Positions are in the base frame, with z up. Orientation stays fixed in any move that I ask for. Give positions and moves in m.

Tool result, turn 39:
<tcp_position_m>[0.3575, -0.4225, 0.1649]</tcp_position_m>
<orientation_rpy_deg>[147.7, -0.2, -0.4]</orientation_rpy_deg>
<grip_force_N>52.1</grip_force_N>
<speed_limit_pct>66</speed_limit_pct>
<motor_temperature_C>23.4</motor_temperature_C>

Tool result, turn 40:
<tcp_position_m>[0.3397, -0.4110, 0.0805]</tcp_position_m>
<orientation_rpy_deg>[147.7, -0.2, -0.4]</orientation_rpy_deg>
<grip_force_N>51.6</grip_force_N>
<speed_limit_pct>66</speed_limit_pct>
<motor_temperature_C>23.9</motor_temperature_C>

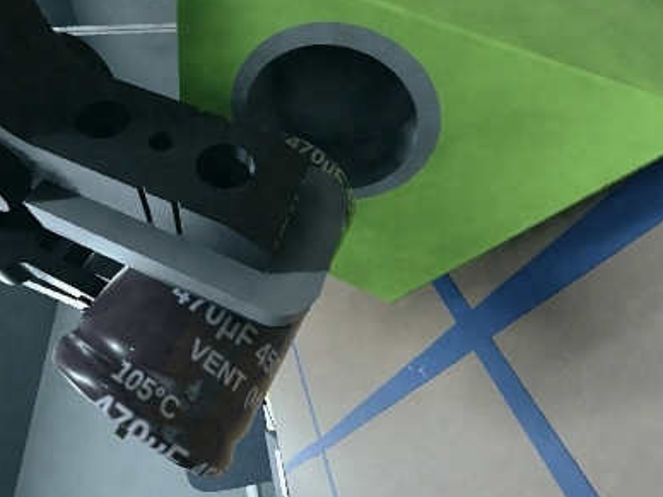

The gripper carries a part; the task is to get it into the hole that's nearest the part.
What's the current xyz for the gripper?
[0.3397, -0.4110, 0.0805]
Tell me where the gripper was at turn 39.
[0.3575, -0.4225, 0.1649]
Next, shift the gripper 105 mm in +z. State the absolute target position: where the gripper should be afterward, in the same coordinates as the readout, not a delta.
[0.3397, -0.4110, 0.1855]
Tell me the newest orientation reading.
[147.7, -0.2, -0.4]
